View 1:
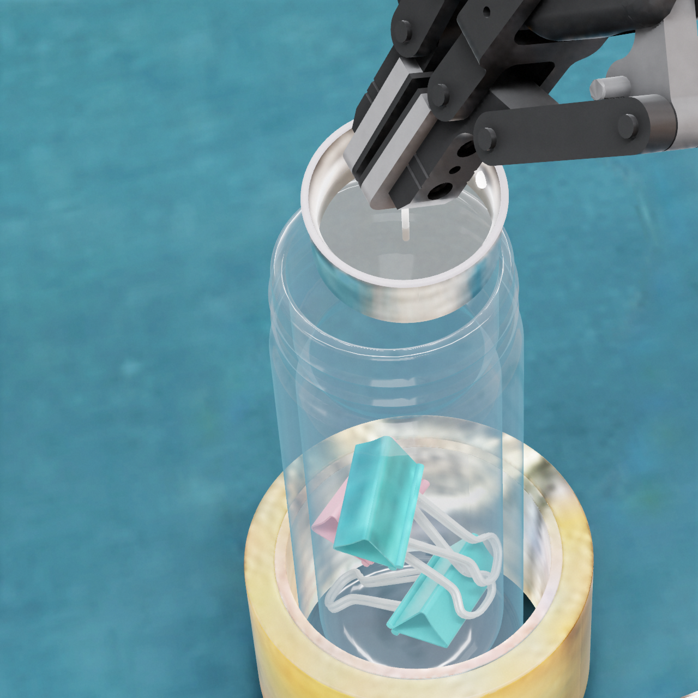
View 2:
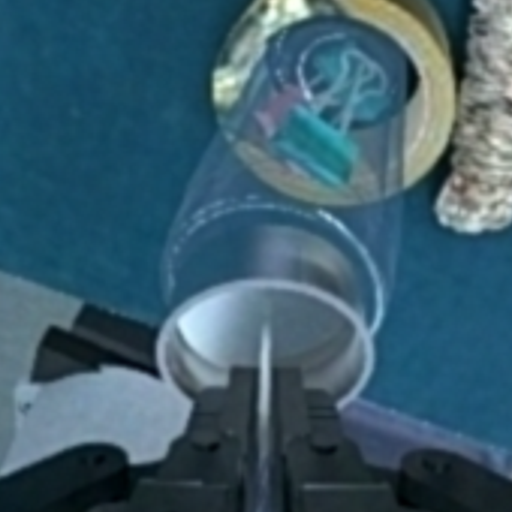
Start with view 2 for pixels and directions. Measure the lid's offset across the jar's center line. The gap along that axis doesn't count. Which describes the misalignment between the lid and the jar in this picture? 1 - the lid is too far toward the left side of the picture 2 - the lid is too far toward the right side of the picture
1
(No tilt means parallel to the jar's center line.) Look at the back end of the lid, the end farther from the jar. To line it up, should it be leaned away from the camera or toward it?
Toward it
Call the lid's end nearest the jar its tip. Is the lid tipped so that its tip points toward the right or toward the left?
Its tip points toward the left.
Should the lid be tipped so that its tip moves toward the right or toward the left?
Its tip should move toward the right.
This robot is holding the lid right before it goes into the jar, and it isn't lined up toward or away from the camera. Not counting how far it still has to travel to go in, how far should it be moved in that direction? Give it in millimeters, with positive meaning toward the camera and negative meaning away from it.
-4 mm
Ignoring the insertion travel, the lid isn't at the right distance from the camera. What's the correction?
Move it farther from the camera.
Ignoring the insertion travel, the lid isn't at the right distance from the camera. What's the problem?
It's too close to the camera.
